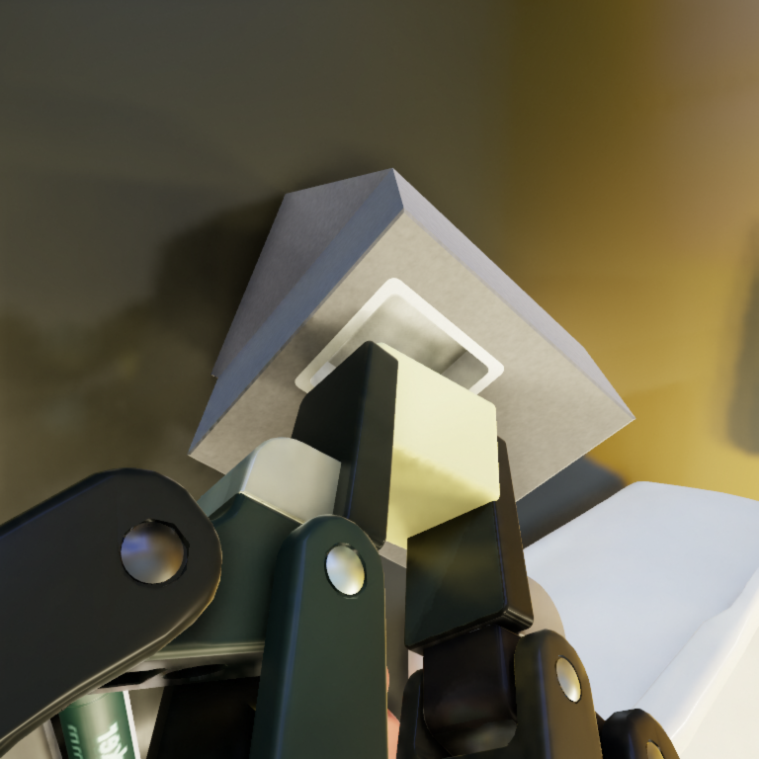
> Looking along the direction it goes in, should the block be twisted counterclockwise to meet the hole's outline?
No.
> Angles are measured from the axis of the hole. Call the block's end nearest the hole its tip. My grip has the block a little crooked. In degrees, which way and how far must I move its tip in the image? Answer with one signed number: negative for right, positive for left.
11°
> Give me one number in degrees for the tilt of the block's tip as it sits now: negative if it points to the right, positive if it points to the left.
-11°
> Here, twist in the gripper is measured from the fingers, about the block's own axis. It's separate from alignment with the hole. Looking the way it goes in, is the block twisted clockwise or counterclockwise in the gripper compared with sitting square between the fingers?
It's twisted counterclockwise in the gripper.
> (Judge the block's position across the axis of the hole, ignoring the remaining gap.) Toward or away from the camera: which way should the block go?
Toward the camera
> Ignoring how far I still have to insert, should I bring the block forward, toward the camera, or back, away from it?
I should bring it forward.
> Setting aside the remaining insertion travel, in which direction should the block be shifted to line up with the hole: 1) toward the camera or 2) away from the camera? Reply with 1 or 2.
1
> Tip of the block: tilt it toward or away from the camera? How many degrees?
Away, 9°
